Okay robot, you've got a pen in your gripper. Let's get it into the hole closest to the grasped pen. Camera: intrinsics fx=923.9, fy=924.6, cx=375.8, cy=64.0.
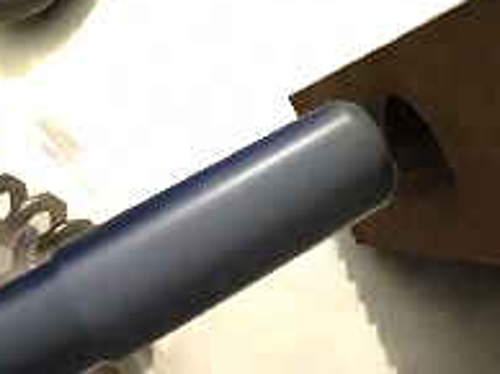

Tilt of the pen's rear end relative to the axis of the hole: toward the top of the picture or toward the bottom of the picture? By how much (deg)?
Down, 3°
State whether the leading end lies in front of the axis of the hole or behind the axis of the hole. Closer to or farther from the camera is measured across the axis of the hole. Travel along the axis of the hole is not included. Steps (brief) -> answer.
Leading end at [375, 142], hole at [421, 160]
Gap along the axis ≈ 2.5 mm
Pushed straight in, it lands at [394, 132]
Its miss has a component of 11.3 px away from the viewer
Scale that way ≈ 2.9 px/mm
Offset = 11.3 / 2.9 = 3.9 mm
Answer: Behind
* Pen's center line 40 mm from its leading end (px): [35, 334]
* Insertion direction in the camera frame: [0.85, -0.40, 0.33]
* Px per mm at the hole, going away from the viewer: 3.0
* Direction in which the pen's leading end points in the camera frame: [0.85, -0.45, 0.28]
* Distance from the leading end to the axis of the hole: 5.7 mm
